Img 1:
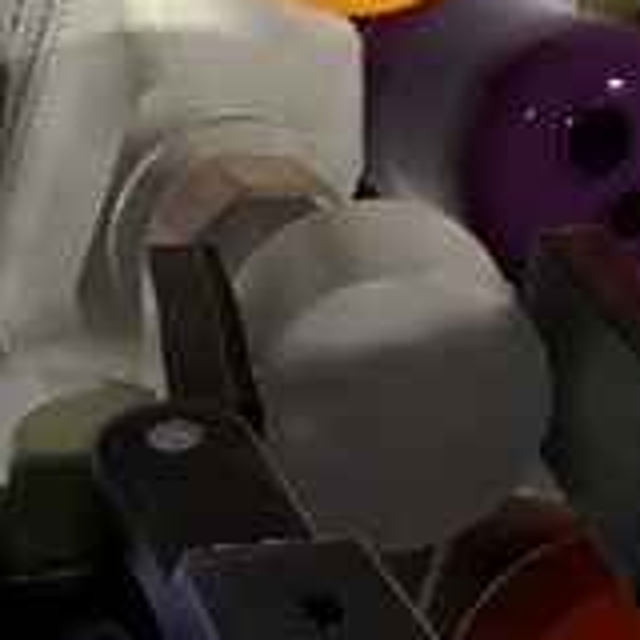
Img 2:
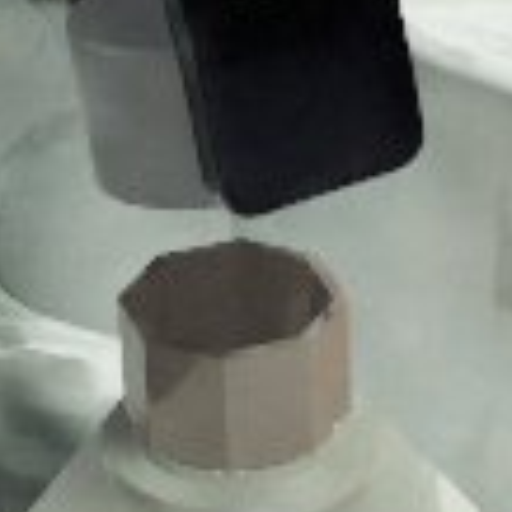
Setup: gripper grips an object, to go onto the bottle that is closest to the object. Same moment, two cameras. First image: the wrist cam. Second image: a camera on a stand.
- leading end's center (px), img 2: [235, 148]
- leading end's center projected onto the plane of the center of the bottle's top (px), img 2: [244, 305]
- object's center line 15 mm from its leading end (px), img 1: [392, 406]
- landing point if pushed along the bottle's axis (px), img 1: [301, 280]
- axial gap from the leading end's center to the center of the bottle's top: 19.7 mm
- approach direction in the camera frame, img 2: [0.07, 0.88, 0.47]
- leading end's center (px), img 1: [363, 339]
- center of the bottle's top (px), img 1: [281, 287]
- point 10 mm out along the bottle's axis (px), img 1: [310, 316]
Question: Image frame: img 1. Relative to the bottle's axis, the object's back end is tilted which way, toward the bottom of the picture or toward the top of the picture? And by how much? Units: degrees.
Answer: down, 5 degrees
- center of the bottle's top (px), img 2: [231, 296]
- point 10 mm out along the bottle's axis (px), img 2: [226, 218]
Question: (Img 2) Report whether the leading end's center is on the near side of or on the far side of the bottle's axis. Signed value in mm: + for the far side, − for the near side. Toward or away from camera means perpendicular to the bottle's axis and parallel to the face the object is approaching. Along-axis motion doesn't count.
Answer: -2.0
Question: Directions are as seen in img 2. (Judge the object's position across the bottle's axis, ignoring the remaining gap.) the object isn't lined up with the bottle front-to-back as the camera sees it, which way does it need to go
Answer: back, away from the camera
